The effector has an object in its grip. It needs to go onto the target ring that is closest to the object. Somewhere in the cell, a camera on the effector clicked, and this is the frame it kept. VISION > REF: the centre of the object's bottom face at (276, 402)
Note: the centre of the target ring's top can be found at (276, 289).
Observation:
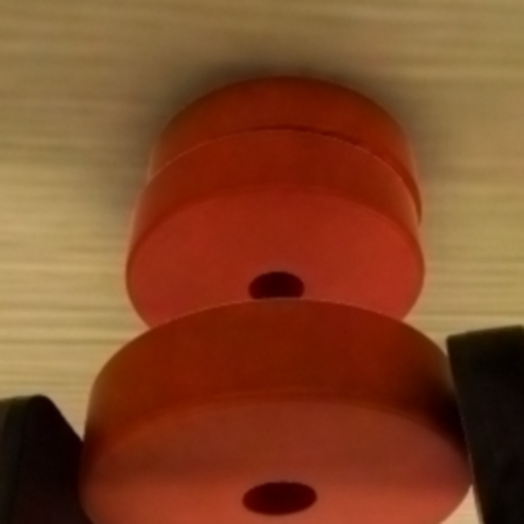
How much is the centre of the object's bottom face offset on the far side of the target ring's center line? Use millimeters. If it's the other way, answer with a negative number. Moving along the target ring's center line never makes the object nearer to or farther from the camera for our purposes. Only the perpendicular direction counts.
-9.3

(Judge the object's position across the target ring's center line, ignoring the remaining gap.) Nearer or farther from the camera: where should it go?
farther

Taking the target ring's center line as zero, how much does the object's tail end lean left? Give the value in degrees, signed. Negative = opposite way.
-0.6

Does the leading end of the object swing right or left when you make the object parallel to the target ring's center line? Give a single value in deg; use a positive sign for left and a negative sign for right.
-0.6

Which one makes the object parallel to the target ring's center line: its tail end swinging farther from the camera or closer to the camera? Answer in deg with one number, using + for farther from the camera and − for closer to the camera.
-0.4

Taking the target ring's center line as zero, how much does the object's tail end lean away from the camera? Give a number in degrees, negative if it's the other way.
0.4
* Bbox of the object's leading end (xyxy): [89, 293, 458, 486]
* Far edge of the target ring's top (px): (278, 371)
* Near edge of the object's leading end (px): (273, 293)
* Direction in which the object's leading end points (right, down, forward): [-0.06, -0.69, 0.72]
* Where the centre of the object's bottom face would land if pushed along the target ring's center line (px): (273, 240)
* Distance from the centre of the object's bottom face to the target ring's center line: 9.3 mm
